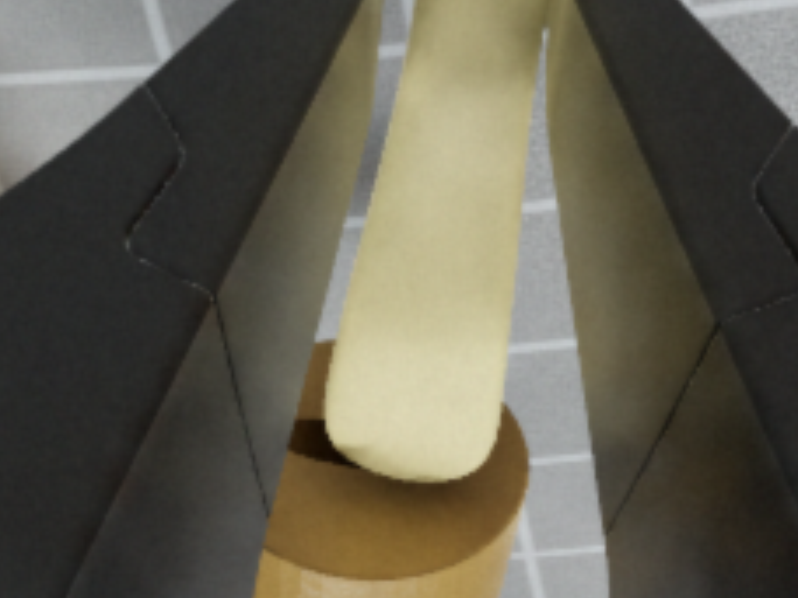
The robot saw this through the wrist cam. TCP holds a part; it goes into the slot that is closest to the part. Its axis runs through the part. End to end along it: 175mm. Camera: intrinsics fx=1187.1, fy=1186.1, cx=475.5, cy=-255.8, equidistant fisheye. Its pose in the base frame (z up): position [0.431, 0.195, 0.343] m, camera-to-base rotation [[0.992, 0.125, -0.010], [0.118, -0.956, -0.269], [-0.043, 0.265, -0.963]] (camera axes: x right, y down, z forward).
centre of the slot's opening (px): (365,447)
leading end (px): (402,472)
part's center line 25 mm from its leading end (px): (417,371)
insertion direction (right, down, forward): [-0.12, 0.96, 0.27]
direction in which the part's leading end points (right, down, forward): [-0.12, 0.91, 0.40]
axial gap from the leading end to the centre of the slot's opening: 3 mm
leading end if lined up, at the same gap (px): (367,435)
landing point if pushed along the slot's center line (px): (400,483)
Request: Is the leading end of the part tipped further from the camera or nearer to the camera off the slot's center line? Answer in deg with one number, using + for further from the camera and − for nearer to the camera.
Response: 8
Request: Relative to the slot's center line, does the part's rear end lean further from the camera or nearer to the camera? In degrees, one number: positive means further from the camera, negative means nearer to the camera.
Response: -8
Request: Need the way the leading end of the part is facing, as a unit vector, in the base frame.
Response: [-0.01, -0.99, -0.14]
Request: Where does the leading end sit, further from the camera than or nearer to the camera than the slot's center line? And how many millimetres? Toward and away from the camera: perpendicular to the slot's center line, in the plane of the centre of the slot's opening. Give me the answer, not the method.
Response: 6 mm nearer
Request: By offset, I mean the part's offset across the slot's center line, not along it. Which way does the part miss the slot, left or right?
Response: right
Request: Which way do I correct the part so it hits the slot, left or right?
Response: left
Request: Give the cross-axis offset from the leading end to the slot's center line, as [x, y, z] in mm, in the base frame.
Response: [-5.5, 0.0, -6.0]
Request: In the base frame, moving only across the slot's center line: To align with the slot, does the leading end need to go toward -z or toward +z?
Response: -z
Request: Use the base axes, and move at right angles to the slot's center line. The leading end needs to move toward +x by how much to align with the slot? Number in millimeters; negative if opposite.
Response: -6
